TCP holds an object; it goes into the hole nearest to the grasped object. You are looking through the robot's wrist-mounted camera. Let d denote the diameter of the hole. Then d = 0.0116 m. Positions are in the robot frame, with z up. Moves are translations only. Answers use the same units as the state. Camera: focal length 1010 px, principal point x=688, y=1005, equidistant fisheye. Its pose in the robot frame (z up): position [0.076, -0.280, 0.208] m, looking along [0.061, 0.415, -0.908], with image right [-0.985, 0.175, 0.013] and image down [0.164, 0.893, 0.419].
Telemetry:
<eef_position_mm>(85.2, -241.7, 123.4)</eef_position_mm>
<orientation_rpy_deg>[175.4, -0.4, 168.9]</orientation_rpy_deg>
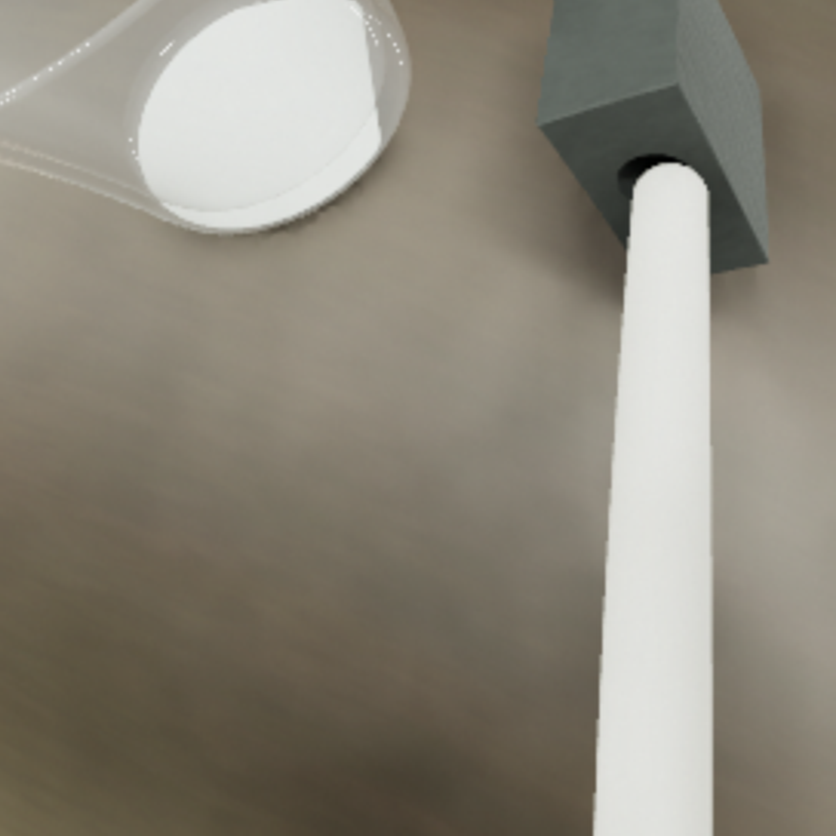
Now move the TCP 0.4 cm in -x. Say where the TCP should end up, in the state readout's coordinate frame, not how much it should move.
(81.2, -241.7, 123.4)
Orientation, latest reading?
[175.4, -0.4, 168.9]
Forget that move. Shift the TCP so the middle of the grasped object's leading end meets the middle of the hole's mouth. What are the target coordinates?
(87.3, -243.3, 122.4)
